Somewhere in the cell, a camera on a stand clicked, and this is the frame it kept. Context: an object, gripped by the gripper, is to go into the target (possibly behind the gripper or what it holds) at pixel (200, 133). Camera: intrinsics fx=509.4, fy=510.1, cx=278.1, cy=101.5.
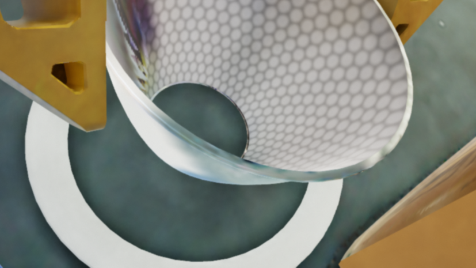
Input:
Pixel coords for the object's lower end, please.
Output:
(199, 125)
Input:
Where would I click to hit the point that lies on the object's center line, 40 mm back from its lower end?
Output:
(258, 33)
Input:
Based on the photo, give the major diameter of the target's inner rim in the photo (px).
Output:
261 px
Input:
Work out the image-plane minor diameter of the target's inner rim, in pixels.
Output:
229 px
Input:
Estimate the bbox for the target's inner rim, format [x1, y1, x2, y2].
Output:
[62, 29, 318, 265]
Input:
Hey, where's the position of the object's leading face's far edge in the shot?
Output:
(216, 84)
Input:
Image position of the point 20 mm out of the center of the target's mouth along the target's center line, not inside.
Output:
(216, 98)
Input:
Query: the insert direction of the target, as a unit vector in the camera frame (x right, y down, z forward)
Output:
[-0.32, 0.49, 0.81]
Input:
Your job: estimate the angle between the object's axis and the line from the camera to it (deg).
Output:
37 deg
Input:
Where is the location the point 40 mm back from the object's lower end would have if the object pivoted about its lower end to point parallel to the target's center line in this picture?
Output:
(235, 42)
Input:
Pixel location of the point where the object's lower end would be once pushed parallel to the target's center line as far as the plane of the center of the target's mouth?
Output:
(196, 131)
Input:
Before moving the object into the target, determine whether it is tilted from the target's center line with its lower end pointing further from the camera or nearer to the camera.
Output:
nearer
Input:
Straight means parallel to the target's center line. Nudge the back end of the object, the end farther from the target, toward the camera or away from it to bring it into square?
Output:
Toward the camera
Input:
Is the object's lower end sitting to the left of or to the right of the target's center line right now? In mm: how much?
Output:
left, 1.2 mm
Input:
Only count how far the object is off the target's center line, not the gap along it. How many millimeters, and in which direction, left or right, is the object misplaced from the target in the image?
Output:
1.2 mm, left
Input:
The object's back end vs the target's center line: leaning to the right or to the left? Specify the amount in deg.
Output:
right, 6 deg
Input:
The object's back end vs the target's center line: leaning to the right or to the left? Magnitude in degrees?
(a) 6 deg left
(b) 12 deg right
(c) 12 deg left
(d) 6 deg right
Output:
d
